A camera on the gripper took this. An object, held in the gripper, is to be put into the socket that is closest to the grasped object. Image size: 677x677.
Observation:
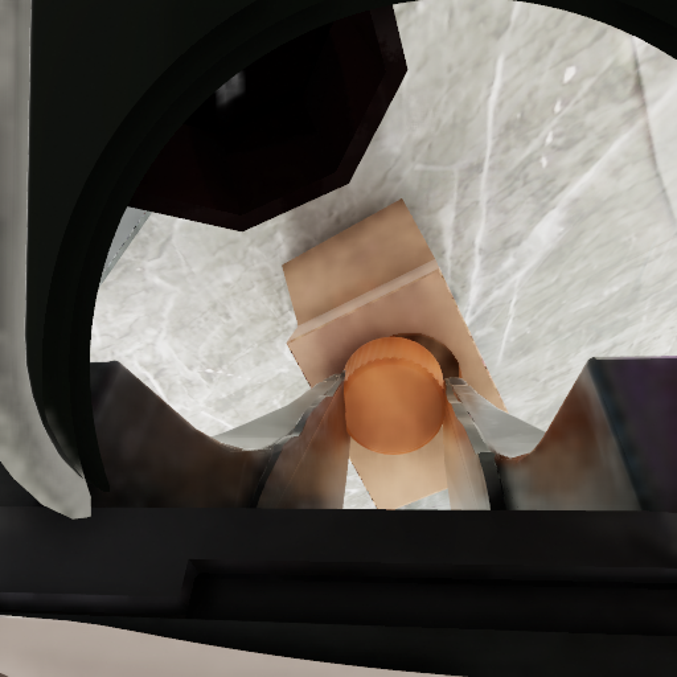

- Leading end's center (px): (392, 384)
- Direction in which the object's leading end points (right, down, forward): [0.10, -0.33, 0.94]
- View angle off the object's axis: 24°
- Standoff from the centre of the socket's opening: 1.6 mm
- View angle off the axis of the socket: 19°
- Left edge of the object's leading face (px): (342, 383)

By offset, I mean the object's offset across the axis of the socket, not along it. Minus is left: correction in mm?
4.8 mm
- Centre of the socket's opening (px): (409, 383)
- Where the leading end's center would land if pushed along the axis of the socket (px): (392, 382)
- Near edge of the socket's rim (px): (410, 332)
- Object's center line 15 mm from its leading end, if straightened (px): (391, 404)
